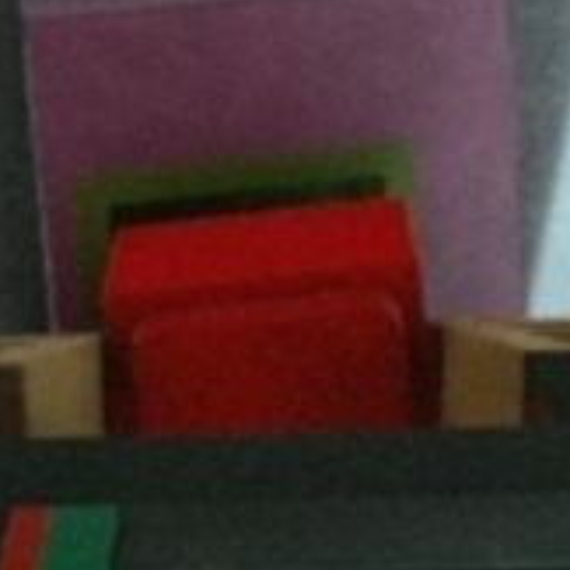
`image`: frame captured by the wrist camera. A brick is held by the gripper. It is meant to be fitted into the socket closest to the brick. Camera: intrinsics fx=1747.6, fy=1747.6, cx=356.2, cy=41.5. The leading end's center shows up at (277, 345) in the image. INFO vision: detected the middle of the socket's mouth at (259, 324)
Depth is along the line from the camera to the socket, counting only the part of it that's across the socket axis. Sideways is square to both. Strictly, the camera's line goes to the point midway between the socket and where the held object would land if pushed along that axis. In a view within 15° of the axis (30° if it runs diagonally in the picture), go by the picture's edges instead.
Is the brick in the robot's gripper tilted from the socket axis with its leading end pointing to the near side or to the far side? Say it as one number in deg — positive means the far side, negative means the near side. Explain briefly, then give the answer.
Leading end at (277, 345)
20 mm back along its center line: (278, 427)
If it were straight, that would be at (310, 405)
The difference has a component of 5.3 px to the far side
At about 9.43 px/mm, that's 5.3 / 9.43 = 0.6 mm
Its rear end leans asin(0.6 / 20) = 2° that way, so its leading end points to the near side
Answer: -2
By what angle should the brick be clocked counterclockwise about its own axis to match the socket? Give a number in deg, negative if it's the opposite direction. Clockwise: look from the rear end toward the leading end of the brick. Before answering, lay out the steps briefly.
Across its leading end, its midline runs from (136, 361) to (418, 329)
Matched to the socket, that would run from (135, 355) to (419, 335)
So it's rolled about 3° counterclockwise
Answer: -3
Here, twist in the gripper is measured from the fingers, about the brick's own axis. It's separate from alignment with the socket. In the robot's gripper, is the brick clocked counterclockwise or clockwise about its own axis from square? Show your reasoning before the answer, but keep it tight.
Across its leading end, its midline runs from (136, 361) to (418, 329)
Square in the fingers, that would run from (135, 348) to (419, 343)
So it's rolled about 6° counterclockwise
Answer: Counterclockwise
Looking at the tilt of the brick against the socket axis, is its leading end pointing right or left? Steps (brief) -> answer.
Leading end at (277, 345)
20 mm back along its center line: (278, 427)
If it were straight, that would be at (310, 405)
The difference has a component of 38.3 px left
At about 10.1 px/mm, that's 38.3 / 10.1 = 3.8 mm
Its rear end leans asin(3.8 / 20) = 11° that way, so its leading end points right
Answer: Right
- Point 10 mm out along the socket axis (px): (272, 350)
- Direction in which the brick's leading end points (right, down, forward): [-0.05, -0.24, 0.97]
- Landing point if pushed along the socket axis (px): (264, 321)
